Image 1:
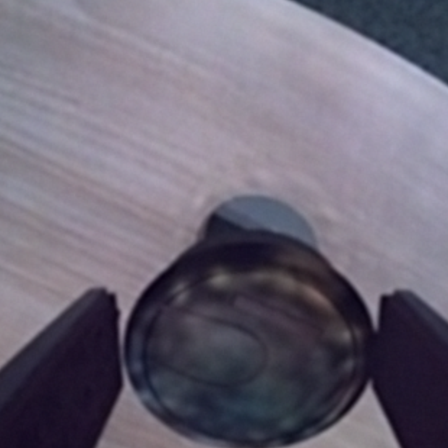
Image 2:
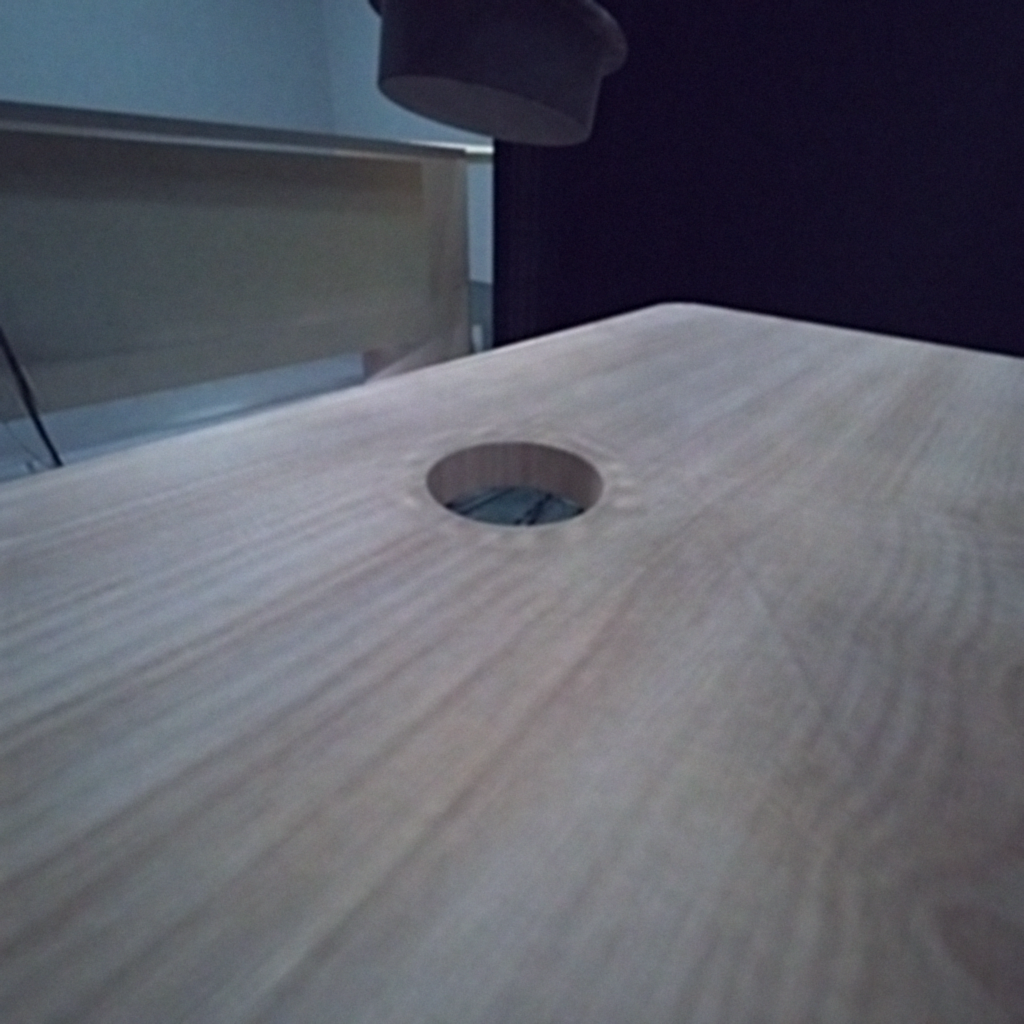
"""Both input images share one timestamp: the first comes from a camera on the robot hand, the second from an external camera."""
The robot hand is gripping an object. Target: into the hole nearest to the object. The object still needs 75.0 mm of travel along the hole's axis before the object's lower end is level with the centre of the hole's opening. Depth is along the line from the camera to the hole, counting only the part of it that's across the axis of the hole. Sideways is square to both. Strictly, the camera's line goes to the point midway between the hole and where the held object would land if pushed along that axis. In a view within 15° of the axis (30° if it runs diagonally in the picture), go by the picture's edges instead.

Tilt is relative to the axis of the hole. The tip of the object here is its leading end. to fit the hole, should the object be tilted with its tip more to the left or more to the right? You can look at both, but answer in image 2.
right
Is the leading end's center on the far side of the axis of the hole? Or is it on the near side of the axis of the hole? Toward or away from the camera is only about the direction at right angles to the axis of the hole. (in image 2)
far side
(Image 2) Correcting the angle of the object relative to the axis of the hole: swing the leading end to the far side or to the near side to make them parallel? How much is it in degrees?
far side, 7.0°
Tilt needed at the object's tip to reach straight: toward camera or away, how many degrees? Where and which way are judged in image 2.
Away, 7.0°
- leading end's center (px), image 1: x=250, y=321
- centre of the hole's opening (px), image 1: x=255, y=257
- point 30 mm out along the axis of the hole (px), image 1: x=241, y=288
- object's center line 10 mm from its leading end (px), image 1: x=251, y=348
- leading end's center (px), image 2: x=485, y=115
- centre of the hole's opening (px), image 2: x=515, y=476
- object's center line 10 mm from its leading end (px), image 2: x=493, y=53
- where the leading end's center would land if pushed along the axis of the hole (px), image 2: x=484, y=454
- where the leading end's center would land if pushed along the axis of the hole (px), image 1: x=283, y=227
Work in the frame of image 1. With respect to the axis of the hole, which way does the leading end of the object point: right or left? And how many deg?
left, 10.8°
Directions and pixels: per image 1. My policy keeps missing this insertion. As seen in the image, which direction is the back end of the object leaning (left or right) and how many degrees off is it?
Right, 10.8 degrees
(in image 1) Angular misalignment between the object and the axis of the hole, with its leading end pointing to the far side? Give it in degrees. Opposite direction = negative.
-2.9
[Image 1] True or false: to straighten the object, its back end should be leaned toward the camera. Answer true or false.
true
